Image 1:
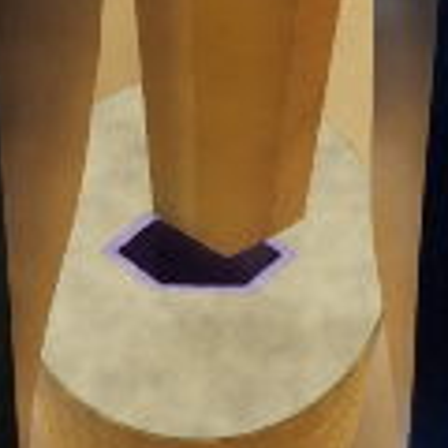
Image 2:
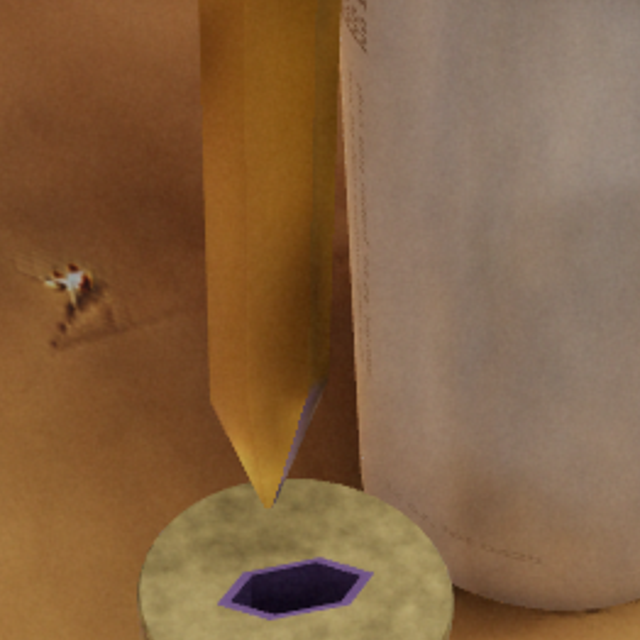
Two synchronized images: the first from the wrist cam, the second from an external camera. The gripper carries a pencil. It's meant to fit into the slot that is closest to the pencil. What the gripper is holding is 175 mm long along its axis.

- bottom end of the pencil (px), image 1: [227, 255]
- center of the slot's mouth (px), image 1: [199, 253]
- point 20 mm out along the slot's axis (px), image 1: [200, 182]
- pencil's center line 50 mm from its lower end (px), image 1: [233, 107]
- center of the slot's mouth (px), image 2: [296, 588]
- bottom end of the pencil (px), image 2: [269, 507]
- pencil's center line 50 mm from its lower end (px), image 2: [270, 54]
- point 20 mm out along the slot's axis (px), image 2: [303, 456]
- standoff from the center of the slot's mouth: 0.010 m
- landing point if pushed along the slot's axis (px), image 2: [266, 571]
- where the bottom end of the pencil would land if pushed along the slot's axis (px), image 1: [225, 288]

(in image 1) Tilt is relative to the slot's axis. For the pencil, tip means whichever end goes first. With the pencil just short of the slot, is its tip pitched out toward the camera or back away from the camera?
Back away from the camera

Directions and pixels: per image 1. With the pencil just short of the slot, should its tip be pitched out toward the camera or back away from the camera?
Out toward the camera

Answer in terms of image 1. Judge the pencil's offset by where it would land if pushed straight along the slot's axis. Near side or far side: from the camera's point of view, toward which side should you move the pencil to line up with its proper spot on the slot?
Far side

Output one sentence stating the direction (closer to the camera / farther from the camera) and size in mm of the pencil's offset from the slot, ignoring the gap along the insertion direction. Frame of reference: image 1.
The pencil is 3 mm closer to the camera.

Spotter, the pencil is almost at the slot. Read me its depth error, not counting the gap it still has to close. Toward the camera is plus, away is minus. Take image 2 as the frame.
-2 mm

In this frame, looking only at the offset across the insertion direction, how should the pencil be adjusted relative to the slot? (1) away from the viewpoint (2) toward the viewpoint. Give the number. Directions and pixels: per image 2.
2
